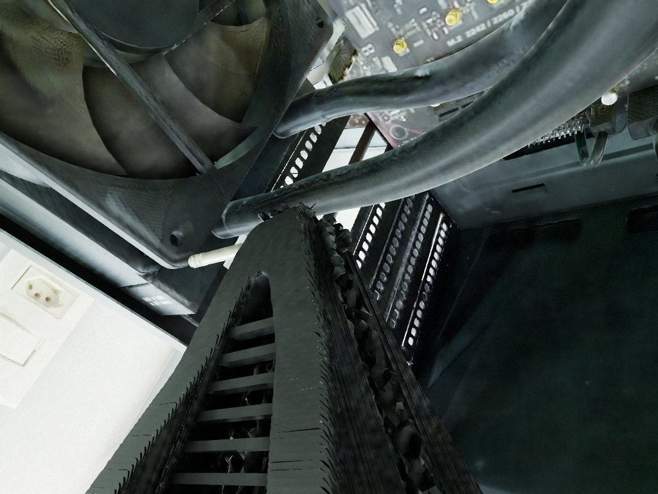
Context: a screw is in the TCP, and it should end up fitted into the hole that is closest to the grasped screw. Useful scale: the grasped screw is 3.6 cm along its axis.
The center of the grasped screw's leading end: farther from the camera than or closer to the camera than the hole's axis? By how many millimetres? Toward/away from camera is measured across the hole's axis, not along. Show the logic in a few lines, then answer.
Leading end at (193, 261), hole at (177, 239)
Gap along the axis ≈ 1.5 mm
Pushed straight in, it lands at (190, 262)
Its miss has a component of 5.9 px farther from the camera
Scale that way ≈ 3.39 px/mm
Offset = 5.9 / 3.39 = 1.7 mm
=> 1.7 mm farther

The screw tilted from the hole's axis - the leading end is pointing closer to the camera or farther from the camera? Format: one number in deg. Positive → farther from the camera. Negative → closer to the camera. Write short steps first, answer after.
Leading end at (193, 261)
20 mm back along its center line: (235, 251)
If it were straight, that would be at (234, 252)
The difference has a component of 1.2 px farther from the camera
At about 3.51 px/mm, that's 1.2 / 3.51 = 0.3 mm
Its back end leans asin(0.3 / 20) = 1° that way, so its leading end points closer to the camera
=> -1
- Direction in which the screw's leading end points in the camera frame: [-0.71, 0.15, 0.69]
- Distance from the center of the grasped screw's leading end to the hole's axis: 7.2 mm
